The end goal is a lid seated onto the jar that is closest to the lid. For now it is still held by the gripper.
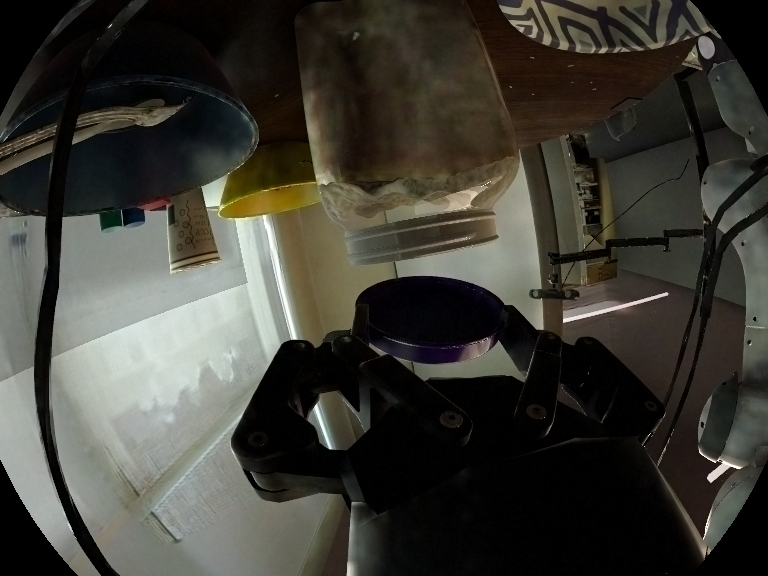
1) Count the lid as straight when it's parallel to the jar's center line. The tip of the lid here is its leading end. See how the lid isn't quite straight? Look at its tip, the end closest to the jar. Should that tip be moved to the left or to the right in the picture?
Left
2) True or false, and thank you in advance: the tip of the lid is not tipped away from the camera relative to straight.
True
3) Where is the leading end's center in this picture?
x=432, y=301
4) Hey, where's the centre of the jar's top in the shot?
x=423, y=251
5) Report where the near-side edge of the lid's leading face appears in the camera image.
x=434, y=344
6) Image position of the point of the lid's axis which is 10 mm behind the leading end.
x=431, y=316
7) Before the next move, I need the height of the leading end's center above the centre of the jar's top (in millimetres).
32.1
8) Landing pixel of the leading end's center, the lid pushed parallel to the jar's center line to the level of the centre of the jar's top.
x=423, y=250
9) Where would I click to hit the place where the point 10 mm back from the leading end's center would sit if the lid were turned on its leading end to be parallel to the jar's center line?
x=434, y=317
